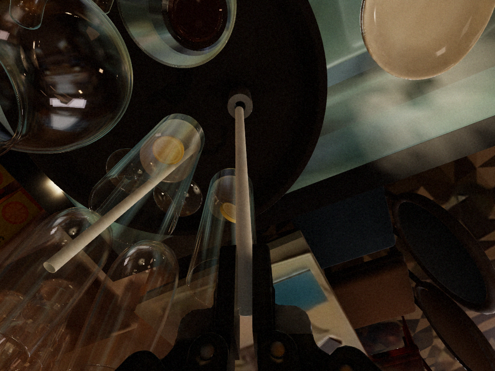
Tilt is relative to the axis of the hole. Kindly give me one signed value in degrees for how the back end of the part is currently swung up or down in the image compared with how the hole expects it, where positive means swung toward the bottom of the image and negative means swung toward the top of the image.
+8.3°

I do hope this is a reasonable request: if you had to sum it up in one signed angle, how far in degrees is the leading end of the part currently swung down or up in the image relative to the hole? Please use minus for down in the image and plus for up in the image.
+8.3°
